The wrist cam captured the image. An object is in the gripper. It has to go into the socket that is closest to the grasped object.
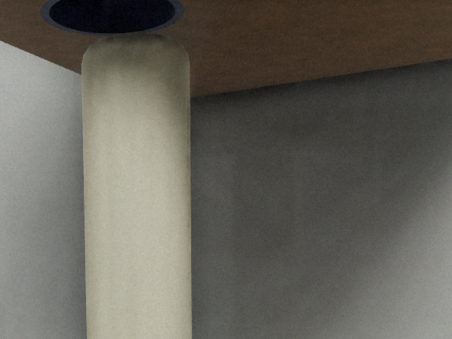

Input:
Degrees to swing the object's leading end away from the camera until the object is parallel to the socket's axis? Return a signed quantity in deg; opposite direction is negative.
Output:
0
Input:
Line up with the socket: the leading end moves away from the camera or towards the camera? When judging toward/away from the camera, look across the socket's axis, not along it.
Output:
towards
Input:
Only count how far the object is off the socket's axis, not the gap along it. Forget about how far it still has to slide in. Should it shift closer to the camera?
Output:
Yes
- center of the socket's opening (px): (112, 13)
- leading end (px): (135, 43)
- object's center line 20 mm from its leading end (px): (137, 197)
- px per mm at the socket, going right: 7.9
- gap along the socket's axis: 3 mm
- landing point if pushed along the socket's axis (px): (134, 22)
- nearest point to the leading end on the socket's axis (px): (112, 35)
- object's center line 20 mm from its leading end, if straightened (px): (138, 197)
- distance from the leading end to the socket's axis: 4 mm
